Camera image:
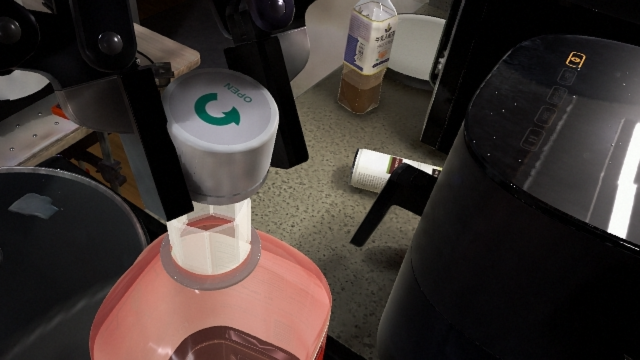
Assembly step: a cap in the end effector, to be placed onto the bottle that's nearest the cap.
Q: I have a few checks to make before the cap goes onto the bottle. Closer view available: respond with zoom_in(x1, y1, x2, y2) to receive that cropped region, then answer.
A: zoom_in(100, 80, 310, 290)
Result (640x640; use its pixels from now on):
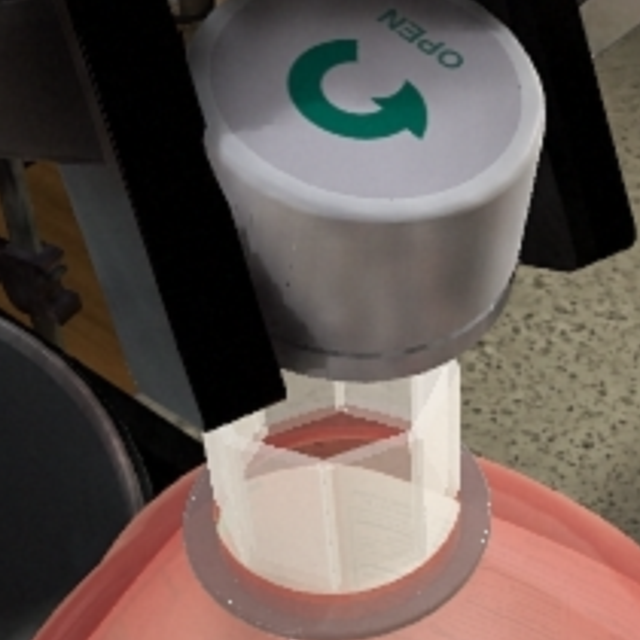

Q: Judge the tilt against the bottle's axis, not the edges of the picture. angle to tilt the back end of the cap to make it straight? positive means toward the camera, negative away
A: -10.0°

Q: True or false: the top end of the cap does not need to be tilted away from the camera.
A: False

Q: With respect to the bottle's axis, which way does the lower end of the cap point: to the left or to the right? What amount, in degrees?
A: left, 5.4°

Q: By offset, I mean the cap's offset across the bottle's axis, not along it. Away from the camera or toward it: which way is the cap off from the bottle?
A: away

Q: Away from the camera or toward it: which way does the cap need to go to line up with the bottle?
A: toward

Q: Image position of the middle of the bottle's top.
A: (326, 369)

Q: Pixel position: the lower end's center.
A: (351, 247)

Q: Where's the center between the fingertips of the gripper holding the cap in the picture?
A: (395, 326)

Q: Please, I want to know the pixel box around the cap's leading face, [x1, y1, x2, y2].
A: [179, 127, 515, 384]

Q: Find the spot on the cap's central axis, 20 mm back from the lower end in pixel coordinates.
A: (367, 104)

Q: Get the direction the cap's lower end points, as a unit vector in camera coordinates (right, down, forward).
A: [-0.23, 0.58, 0.78]

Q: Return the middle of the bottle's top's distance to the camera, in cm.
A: 15.8 cm

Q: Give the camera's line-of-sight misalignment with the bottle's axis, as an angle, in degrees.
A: 43.1°

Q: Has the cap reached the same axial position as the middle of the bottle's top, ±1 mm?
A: no

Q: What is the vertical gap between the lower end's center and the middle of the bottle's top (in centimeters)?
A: 1.38 cm

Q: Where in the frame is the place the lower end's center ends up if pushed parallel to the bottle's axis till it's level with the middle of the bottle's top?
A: (356, 347)
